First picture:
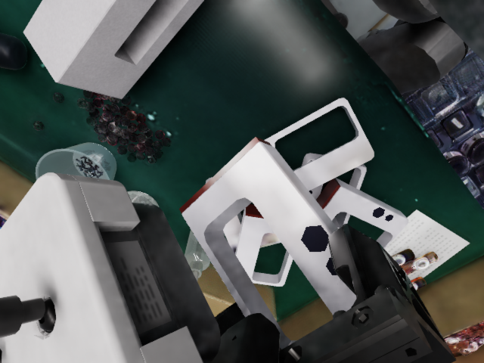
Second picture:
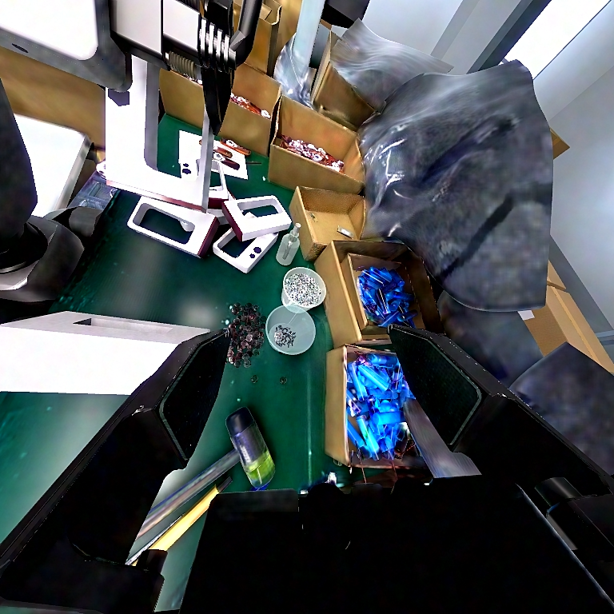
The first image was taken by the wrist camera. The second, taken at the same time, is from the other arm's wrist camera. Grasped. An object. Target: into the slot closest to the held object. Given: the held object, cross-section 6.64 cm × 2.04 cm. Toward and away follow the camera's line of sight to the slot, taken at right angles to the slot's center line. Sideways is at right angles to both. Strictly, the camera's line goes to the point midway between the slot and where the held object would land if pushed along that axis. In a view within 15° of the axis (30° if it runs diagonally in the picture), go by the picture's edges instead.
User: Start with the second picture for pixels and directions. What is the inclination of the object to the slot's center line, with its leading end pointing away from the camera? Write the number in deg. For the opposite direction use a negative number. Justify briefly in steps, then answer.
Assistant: If it were straight, the object would be seen about 102° from end-on
It's seen about 93° from end-on
Its tail end leans 102 - 93 = 9° towards the camera, so its leading end points away from the camera
=> 9
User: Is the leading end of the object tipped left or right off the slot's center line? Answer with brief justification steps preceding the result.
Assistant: Leading end at (162, 200)
50 mm back along its center line: (164, 132)
If it were straight, that would be at (170, 139)
The difference has a component of 7.4 px left
At about 1.72 px/mm, that's 7.4 / 1.72 = 4.3 mm
Its tail end leans asin(4.3 / 50) = 5° that way, so its leading end points right
=> Right
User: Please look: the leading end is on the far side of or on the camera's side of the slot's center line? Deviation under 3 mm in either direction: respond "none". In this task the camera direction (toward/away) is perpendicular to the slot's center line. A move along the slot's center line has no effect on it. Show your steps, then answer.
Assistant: The second picture: leading end at (162, 200), slot at (128, 325)
The first picture: leading end at (223, 176), slot at (154, 24)
Let g be the gap along the axis, d the offset away from the second picture's camera, and s the offset to the right in the second picture
s ≈ 11.8 mm
In the second picture it looks 107.4 mm out along the axis: 0.96 g + 0.29 d - 0.01 s = 107.4
In the first picture it looks -22.1 mm across the axis (right is positive): 0.61 d - 0.79 s = -22.1
Solving: g = 118.3 mm, d = -20.9 mm
=> Camera's side
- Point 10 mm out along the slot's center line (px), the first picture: (161, 34)
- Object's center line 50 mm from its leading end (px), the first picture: (271, 246)
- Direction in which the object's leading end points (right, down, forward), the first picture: [-0.54, -0.78, 0.33]
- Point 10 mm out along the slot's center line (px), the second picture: (129, 315)
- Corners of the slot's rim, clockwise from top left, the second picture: (71, 323), (91, 317), (173, 327), (164, 333)
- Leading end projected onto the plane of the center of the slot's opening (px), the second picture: (143, 332)
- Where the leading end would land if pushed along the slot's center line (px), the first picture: (122, 37)
